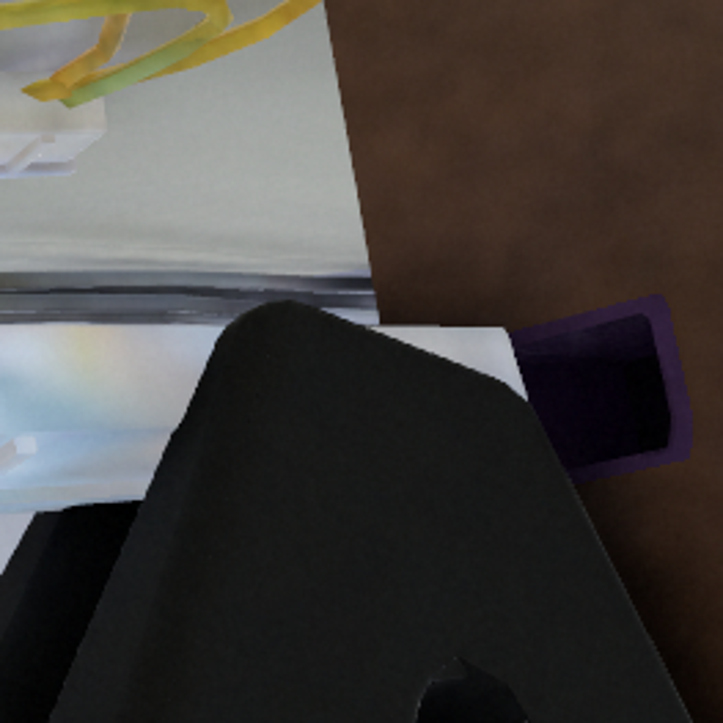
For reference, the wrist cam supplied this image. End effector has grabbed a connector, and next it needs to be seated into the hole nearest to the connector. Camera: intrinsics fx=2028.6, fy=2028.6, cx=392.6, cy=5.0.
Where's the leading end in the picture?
(473, 405)
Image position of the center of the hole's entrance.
(576, 398)
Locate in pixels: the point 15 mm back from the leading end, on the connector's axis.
(220, 414)
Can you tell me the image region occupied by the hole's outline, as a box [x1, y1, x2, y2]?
[482, 311, 677, 483]
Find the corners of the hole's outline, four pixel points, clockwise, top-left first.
(482, 355), (648, 311), (677, 445), (506, 483)
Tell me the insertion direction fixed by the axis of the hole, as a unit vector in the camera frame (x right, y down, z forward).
[0.52, 0.17, 0.83]
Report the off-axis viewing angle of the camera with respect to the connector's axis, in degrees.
42.7
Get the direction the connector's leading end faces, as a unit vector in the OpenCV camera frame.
[0.71, 0.11, 0.70]
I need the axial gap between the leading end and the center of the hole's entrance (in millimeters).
1.3
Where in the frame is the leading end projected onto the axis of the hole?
(563, 398)
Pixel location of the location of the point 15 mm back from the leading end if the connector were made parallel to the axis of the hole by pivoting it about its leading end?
(285, 402)
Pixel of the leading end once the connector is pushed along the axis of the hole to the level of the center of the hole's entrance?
(487, 405)
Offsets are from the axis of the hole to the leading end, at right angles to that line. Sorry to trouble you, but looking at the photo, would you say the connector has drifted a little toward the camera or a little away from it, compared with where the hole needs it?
away
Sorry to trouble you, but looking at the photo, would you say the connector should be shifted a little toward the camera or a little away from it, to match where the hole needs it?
toward
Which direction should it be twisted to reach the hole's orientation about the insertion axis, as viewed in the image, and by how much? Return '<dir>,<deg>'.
clockwise,9.0
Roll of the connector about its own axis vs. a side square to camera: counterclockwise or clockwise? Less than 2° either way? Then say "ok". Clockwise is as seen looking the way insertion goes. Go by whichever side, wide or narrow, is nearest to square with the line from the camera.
Counterclockwise
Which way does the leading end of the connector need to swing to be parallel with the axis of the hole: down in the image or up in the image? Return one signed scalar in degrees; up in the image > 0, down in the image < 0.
-1.9
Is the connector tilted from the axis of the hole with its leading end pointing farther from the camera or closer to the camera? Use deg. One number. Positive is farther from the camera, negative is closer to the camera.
-13.3
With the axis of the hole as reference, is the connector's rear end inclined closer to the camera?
No
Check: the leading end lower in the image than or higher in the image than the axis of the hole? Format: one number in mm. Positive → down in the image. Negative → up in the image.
0.4
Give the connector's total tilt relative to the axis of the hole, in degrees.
13.4
